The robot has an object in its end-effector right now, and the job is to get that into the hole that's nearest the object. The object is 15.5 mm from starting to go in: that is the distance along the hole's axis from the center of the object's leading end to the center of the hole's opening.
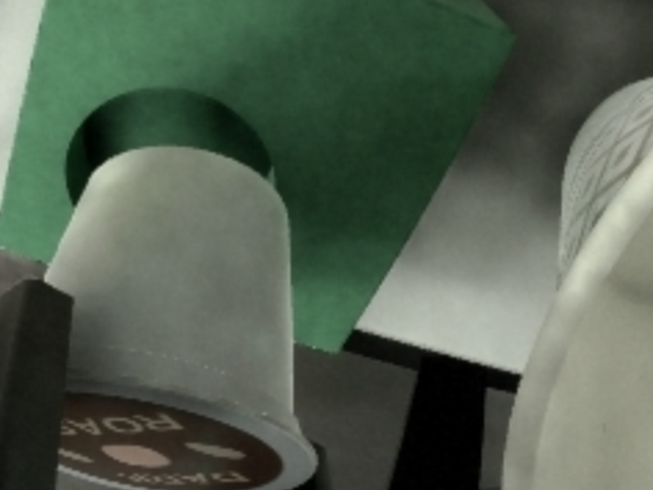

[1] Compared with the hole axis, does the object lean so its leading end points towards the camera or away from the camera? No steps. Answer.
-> towards

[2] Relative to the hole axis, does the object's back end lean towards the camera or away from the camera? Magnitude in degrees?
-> away, 18.7°

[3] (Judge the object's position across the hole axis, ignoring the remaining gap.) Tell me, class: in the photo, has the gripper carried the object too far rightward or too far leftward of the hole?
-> It has carried it too far rightward.

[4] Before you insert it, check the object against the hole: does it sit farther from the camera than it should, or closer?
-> Closer
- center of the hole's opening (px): (167, 184)
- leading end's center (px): (185, 216)
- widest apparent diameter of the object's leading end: 206 px
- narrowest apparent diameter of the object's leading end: 125 px
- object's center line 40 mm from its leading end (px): (143, 425)
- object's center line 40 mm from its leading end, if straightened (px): (152, 380)
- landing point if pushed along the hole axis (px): (193, 172)
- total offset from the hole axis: 6.0 mm
